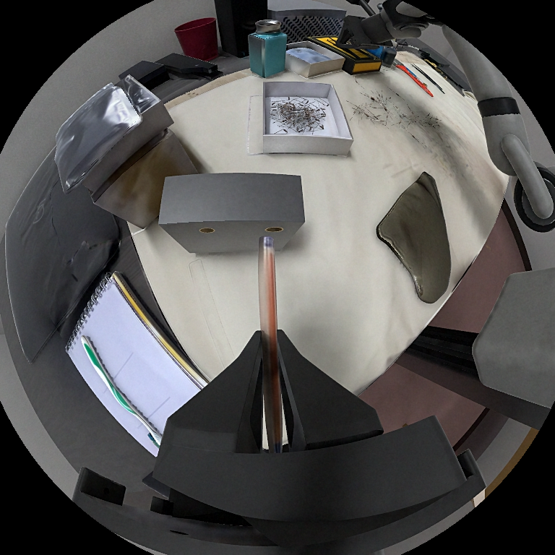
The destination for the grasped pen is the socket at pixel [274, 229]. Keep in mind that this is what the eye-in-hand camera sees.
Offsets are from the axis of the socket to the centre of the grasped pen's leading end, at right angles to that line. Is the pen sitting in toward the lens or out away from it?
in
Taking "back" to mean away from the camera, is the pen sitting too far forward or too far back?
too far forward
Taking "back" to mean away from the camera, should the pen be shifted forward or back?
back
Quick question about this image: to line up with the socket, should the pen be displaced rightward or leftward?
It should be displaced rightward.
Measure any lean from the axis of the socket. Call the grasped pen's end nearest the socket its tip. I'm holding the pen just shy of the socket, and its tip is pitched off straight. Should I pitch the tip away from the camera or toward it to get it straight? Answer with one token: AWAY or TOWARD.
TOWARD
